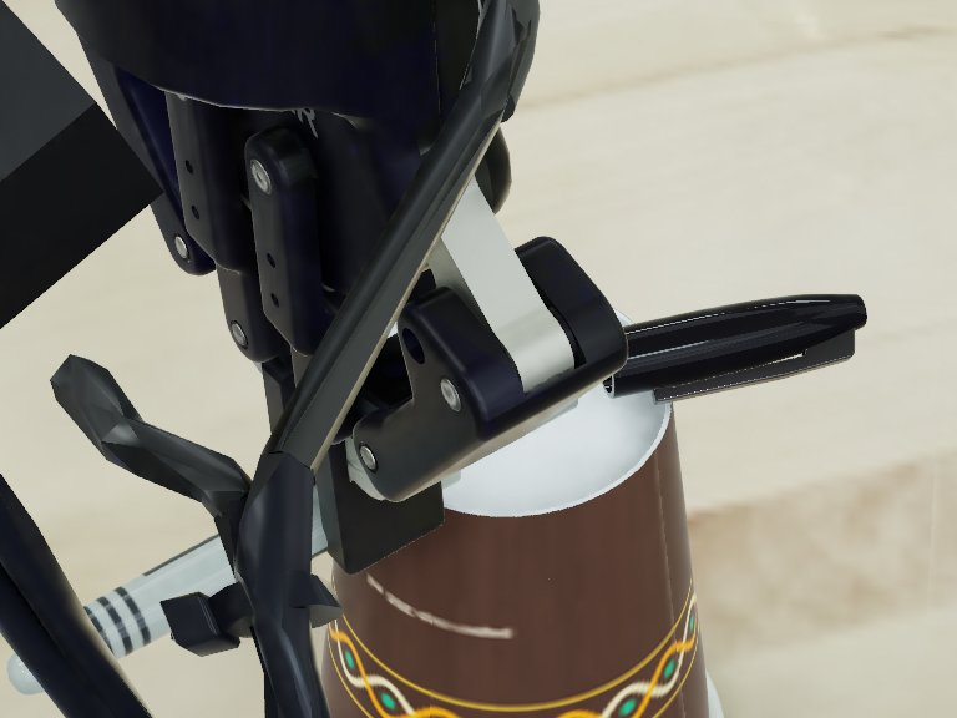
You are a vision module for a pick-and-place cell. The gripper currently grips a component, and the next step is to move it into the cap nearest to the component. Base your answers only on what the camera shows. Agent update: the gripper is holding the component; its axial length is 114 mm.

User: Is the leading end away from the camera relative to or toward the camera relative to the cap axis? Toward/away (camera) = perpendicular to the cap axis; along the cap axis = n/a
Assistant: Toward

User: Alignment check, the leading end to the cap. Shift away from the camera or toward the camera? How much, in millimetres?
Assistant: Away, 7.1 mm

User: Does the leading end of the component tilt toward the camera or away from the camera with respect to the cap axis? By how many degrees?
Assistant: Away, 11.0°

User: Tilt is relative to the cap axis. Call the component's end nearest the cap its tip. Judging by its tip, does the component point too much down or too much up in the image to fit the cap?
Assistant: up

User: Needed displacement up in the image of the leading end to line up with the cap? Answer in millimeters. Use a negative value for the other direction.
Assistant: 2.1

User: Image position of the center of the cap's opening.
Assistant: (604, 365)

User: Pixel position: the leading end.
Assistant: (564, 386)

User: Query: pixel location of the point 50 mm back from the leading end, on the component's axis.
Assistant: (332, 510)

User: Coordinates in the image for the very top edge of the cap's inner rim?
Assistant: (598, 338)

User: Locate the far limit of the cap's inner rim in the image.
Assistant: (598, 367)

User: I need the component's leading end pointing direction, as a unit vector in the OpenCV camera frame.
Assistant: [0.83, -0.43, 0.35]

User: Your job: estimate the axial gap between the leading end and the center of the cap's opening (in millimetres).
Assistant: 9.7 mm

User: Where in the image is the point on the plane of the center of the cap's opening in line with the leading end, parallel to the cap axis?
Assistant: (614, 375)

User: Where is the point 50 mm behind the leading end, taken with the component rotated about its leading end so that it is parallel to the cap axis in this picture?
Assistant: (297, 444)
